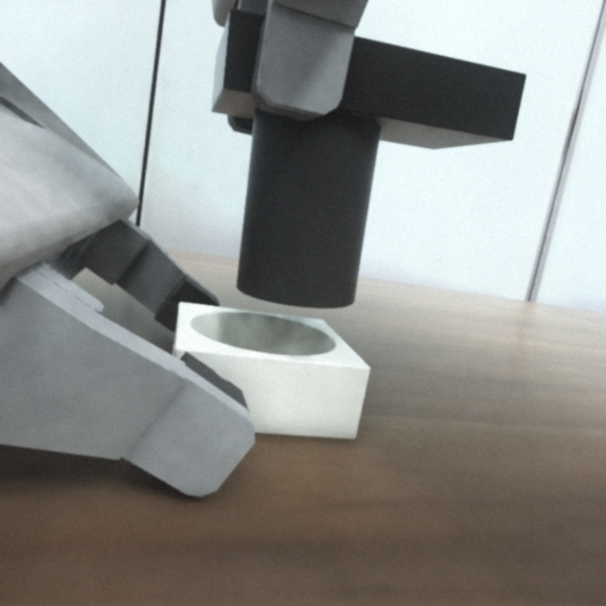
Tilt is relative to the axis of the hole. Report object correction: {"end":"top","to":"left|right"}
{"end":"top","to":"right"}

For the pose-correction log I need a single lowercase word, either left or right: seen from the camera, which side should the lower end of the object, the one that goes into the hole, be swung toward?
left

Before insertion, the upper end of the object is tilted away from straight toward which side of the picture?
Left

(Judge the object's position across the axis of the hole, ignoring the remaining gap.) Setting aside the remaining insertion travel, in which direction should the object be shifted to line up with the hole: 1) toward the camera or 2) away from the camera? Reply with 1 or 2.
1

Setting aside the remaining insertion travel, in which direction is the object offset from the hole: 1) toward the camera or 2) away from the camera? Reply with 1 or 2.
2

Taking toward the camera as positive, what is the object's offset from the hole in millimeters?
-13.4 mm

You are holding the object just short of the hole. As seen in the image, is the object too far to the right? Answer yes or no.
Yes

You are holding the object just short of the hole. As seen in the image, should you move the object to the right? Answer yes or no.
No
